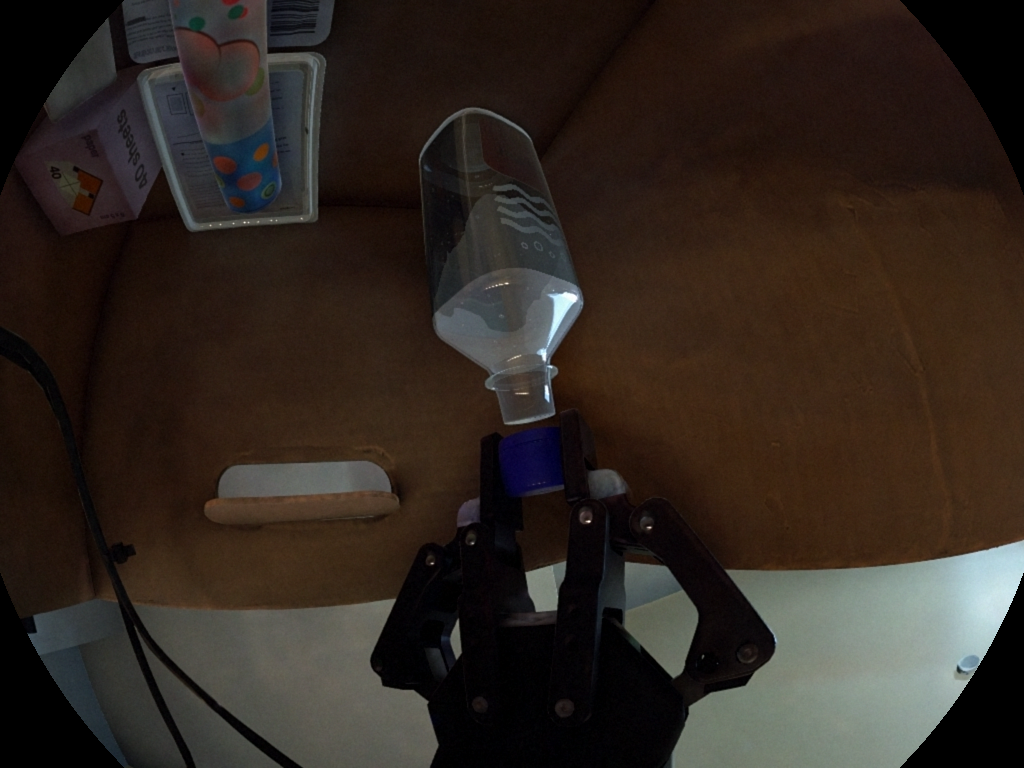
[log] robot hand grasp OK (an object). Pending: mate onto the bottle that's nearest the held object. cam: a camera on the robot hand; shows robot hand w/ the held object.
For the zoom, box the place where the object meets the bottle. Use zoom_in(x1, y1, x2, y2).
zoom_in(460, 370, 610, 520)
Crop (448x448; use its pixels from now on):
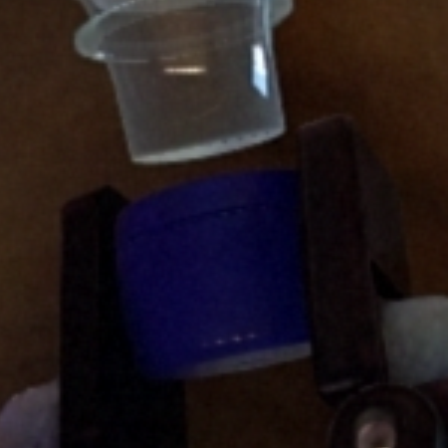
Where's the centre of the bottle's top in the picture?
(208, 144)
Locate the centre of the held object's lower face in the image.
(219, 200)
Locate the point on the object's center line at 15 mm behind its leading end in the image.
(241, 310)
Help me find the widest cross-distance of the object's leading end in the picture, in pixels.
216 px
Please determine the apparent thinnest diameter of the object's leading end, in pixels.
49 px
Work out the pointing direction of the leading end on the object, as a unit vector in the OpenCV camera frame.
[-0.17, -0.91, 0.37]
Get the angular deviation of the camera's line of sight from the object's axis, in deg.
76.9°
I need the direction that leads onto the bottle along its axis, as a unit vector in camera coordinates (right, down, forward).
[-0.18, -0.95, 0.25]
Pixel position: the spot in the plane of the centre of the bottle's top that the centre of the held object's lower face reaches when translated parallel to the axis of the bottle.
(205, 128)
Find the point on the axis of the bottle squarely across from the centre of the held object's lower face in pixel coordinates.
(221, 210)
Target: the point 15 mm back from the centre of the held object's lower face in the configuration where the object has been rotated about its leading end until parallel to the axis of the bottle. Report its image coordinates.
(241, 311)
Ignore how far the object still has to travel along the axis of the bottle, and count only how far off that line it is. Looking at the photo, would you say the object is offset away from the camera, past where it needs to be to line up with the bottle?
No
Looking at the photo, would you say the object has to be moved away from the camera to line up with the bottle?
Yes
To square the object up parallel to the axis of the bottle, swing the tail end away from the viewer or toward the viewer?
Away
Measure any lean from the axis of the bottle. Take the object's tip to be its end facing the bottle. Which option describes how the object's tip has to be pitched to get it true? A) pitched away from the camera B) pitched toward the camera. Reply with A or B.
B
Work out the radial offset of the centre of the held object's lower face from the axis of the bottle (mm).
14 mm
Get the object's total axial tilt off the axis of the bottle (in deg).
7.0°
